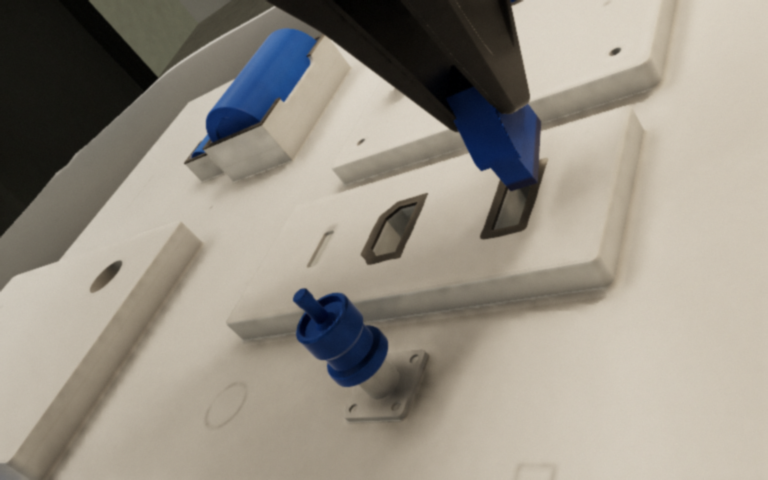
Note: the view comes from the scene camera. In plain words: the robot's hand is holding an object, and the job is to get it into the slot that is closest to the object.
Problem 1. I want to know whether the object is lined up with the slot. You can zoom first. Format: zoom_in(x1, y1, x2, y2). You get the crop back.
zoom_in(390, 10, 660, 280)
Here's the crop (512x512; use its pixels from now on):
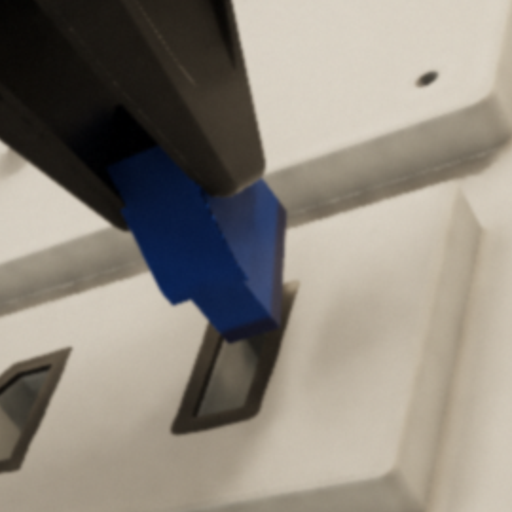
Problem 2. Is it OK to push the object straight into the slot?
Not yet. Swing the object's rear end 4° to the right and 9° further from the camera, pivoting on its lower end. Turn it 6° clockwise, as seen from its rear end. Shift the object 7.4 mm to the left and 4.3 mm further from the camera. Then guide it straight in.
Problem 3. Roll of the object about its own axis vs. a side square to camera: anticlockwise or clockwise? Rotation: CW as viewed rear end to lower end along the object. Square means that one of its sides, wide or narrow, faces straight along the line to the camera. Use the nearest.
Clockwise
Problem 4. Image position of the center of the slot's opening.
(235, 356)
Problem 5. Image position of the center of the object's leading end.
(258, 276)
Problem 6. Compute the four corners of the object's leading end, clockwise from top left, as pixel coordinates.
(237, 228), (287, 210), (280, 328), (228, 344)
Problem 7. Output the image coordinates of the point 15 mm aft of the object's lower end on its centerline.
(193, 192)
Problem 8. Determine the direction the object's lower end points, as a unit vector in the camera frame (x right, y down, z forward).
[0.59, 0.55, 0.59]
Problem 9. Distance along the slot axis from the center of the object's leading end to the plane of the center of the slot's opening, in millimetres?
10.3 mm
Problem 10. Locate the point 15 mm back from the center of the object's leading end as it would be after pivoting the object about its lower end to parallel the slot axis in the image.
(194, 178)
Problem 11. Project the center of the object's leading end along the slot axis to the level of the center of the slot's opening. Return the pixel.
(298, 338)
